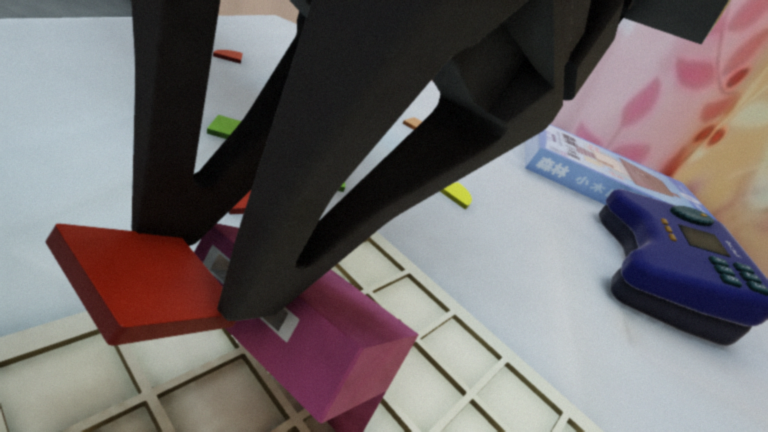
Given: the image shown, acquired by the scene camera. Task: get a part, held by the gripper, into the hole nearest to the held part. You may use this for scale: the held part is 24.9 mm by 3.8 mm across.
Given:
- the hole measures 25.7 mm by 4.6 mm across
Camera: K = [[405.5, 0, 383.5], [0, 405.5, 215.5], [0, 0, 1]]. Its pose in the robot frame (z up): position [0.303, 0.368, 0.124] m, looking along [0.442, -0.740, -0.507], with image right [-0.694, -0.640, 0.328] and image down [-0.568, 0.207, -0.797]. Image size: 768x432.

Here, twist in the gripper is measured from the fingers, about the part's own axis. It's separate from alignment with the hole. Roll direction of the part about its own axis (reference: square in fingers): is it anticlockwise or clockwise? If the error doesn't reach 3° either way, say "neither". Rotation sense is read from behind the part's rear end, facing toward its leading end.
clockwise
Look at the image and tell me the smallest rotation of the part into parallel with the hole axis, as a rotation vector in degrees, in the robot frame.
[0, 1, -3]
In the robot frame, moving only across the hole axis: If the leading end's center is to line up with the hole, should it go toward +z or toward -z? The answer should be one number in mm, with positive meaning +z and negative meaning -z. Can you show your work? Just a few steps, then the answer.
Move toward the bottom of the picture ≈ 2.1 mm, along [-0.62, 0.35, -0.70]
Move further from the camera ≈ -2.6 mm, along [0.79, 0.28, -0.55]
z: 2.1 × -0.7 + -2.6 × -0.55 = 0.0 mm
Answer: 0.0
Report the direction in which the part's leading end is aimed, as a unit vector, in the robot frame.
[0.06, -0.90, -0.44]
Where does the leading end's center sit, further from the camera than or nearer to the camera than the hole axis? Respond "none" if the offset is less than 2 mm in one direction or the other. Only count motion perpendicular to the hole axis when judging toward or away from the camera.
further
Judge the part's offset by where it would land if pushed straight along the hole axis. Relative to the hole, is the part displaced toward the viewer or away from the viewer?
Away from the viewer
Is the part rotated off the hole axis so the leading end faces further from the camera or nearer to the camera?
further
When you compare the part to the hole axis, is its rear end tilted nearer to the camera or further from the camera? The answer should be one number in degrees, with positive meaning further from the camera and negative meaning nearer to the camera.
-2
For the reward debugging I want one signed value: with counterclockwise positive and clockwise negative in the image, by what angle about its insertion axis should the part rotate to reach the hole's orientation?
9°
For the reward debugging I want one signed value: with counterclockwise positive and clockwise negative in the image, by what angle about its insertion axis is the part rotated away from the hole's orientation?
-9°
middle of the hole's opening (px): [246, 289]
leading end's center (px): [205, 279]
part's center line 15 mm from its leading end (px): [139, 279]
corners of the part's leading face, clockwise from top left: [180, 235], [244, 312], [233, 327], [171, 249]
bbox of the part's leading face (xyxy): [171, 235, 244, 327]
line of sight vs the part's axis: 46°
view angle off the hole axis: 44°
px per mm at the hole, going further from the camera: 3.3
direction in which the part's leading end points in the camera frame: [0.39, 0.13, 0.91]
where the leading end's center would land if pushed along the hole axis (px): [239, 280]
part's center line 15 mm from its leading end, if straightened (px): [137, 276]
